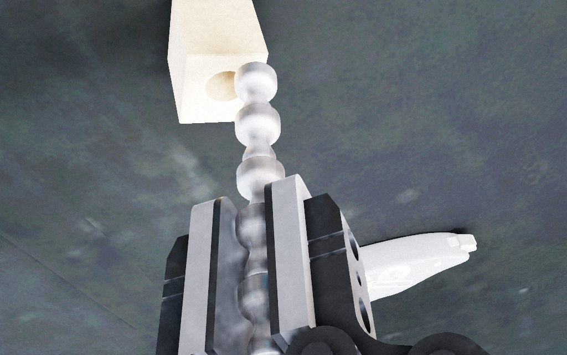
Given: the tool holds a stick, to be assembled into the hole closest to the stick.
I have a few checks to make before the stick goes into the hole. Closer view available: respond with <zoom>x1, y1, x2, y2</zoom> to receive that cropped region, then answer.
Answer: <zoom>140, 0, 410, 270</zoom>
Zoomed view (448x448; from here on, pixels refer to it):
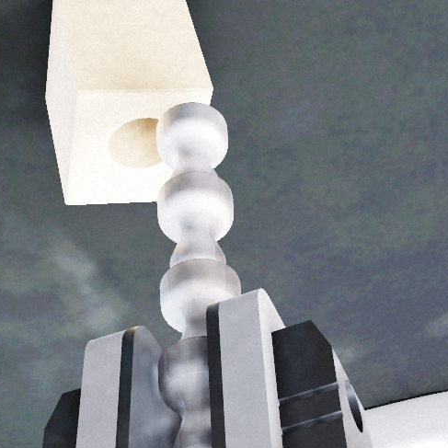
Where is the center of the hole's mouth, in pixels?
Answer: [142, 143]
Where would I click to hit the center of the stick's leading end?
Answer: [191, 128]
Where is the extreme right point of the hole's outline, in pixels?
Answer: [176, 134]
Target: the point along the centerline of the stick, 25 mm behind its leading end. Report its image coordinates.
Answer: [197, 242]
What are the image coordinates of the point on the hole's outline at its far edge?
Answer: [149, 167]
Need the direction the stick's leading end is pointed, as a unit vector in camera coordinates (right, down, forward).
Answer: [-0.06, -0.73, 0.68]
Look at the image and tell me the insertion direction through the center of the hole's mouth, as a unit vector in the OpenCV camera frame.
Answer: [-0.23, -0.78, 0.58]
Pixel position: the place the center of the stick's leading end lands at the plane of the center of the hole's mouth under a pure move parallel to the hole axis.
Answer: [179, 85]
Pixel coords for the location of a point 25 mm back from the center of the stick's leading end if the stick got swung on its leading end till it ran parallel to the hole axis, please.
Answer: [227, 252]
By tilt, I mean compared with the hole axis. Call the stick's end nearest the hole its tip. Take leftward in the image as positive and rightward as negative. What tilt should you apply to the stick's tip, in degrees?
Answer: 9°
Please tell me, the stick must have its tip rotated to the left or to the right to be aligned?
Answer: To the left.
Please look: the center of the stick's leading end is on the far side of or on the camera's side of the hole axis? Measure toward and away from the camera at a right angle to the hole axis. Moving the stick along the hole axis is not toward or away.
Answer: Camera's side
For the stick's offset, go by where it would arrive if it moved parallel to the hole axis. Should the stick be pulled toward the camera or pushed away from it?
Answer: pushed
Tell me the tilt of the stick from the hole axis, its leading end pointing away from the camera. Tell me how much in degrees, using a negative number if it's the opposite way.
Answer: +8
